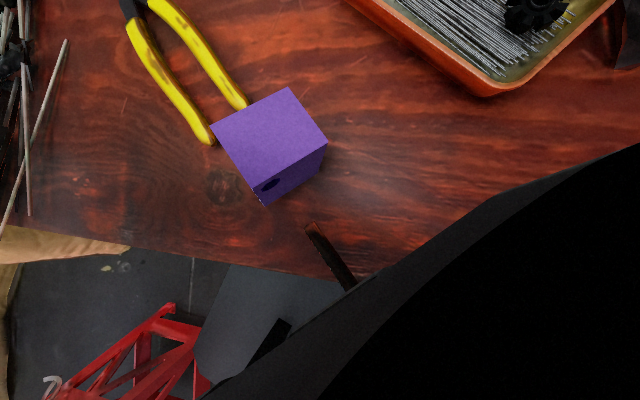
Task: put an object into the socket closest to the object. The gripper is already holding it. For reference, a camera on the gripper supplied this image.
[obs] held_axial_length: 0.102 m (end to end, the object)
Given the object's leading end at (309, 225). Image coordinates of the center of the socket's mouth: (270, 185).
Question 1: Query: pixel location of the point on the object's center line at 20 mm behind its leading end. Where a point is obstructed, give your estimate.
(331, 257)

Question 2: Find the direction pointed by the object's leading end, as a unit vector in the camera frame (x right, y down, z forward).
[-0.57, -0.75, 0.34]

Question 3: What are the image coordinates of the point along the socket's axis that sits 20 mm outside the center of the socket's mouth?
(293, 217)

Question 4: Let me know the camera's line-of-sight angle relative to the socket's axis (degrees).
73

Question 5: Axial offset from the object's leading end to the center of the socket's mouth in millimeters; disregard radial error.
27.7 mm

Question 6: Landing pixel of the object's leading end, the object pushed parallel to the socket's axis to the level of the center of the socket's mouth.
(280, 183)

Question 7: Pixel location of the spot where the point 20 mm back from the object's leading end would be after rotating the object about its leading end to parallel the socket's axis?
(331, 256)

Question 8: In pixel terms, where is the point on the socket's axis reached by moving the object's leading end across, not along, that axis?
(301, 229)

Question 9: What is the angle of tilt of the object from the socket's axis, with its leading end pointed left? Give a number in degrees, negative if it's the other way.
0

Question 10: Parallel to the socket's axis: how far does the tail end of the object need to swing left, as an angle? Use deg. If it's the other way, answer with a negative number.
0

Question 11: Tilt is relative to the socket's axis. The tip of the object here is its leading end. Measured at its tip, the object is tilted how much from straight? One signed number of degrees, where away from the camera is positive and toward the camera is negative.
+14°

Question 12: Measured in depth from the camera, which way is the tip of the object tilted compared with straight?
Away from the camera

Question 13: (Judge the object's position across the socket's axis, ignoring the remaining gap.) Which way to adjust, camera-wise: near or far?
Near.

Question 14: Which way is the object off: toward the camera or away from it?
Away from the camera, 7.2 mm.
